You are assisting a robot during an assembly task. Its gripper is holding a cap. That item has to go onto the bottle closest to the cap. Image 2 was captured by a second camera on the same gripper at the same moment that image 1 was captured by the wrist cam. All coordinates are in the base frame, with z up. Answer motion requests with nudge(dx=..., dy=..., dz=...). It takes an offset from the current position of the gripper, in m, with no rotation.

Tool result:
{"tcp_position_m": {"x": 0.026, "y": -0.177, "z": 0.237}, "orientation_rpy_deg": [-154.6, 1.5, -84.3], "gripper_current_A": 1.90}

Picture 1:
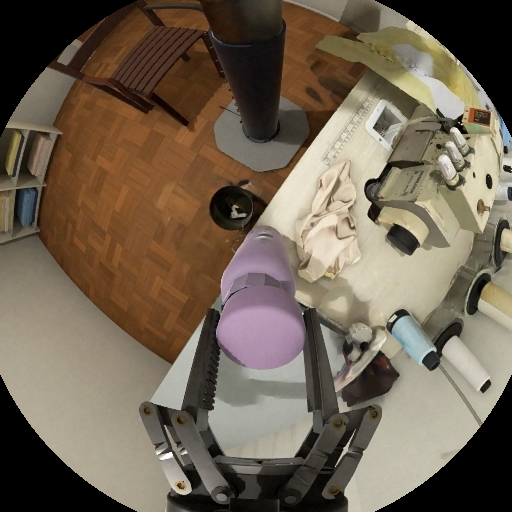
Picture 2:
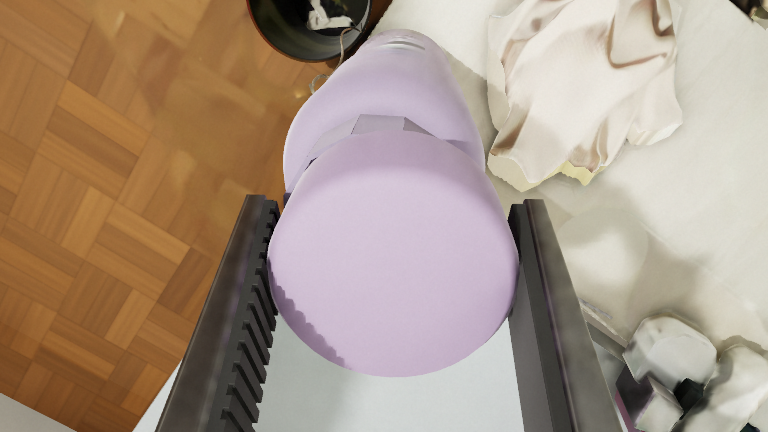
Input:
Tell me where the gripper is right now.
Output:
{"x": 0.026, "y": -0.177, "z": 0.237}
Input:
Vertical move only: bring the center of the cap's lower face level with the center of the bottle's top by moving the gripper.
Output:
nudge(dx=0.000, dy=0.000, dz=-0.003)
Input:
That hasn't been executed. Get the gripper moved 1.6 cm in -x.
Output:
nudge(dx=-0.016, dy=0.000, dz=0.000)
